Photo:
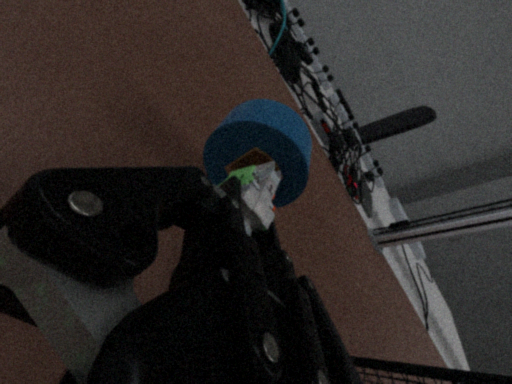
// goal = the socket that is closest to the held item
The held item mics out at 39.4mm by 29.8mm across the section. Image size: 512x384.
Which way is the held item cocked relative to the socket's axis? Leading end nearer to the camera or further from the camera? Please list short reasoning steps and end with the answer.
Leading end at x=260, y=170
30 mm back along its center line: x=245, y=197
If it were straight, that would be at x=250, y=196
The difference has a component of 3.0 px further from the camera
At about 0.96 px/mm, that's 3.0 / 0.96 = 3.1 mm
Its rear end leans asin(3.1 / 30) = 6° that way, so its leading end points nearer to the camera
Final answer: nearer

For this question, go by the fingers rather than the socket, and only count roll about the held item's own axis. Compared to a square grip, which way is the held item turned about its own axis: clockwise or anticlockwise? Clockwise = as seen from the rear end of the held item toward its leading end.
clockwise

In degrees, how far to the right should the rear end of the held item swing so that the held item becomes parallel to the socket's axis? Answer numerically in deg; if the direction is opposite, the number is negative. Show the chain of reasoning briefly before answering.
Leading end at x=260, y=170
30 mm back along its center line: x=245, y=197
If it were straight, that would be at x=250, y=196
The difference has a component of 3.9 px to the left
At about 1.44 px/mm, that's 3.9 / 1.44 = 2.7 mm
Its rear end leans asin(2.7 / 30) = 5° that way, so its leading end points to the right
Final answer: 5

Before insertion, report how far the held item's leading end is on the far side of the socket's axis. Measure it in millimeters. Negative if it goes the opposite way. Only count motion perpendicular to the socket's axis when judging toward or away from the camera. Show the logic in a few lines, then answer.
Leading end at x=260, y=170, socket at x=253, y=172
Gap along the axis ≈ 8.6 mm
Pushed straight in, it lands at x=262, y=164
Its miss has a component of 11.8 px nearer to the camera
Scale that way ≈ 0.92 px/mm
Offset = 11.8 / 0.92 = 12.8 mm
Final answer: -12.8

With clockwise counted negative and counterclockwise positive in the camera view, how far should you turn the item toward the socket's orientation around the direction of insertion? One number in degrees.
+9°

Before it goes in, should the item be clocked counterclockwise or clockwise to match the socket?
counterclockwise

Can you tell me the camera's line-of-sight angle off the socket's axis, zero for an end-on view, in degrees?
41 degrees

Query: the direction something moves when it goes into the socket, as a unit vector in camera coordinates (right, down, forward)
[0.25, -0.67, 0.69]

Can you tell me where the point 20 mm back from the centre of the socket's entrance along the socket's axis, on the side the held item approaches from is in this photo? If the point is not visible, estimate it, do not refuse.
x=246, y=188

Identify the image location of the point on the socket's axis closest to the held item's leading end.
x=250, y=179
